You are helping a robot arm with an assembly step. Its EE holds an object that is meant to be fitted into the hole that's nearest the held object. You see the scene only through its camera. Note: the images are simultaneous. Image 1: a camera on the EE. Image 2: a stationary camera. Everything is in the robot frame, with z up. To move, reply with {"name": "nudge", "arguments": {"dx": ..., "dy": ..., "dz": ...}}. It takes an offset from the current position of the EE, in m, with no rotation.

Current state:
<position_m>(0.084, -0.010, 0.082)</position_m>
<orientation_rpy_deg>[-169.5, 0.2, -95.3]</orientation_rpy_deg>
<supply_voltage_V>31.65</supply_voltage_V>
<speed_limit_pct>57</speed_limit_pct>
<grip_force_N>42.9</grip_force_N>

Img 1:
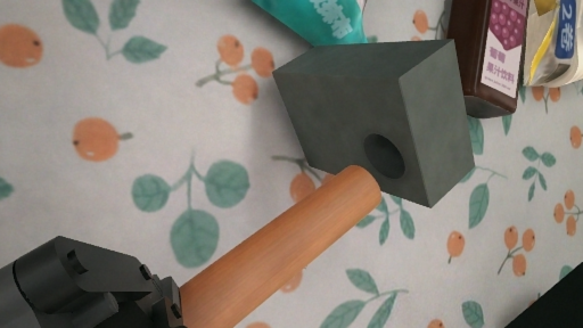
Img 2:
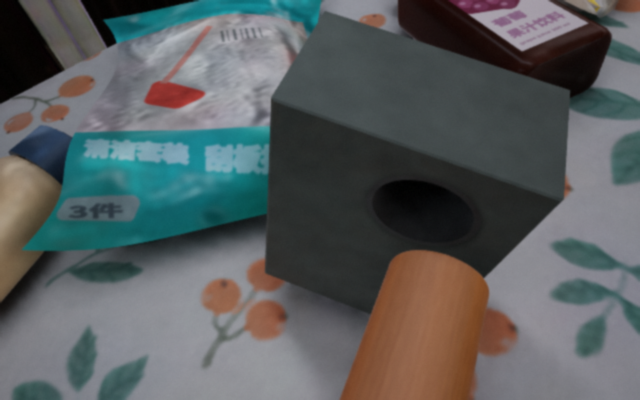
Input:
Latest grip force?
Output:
42.9 N
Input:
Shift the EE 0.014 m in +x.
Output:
{"name": "nudge", "arguments": {"dx": 0.014, "dy": 0.000, "dz": 0.000}}
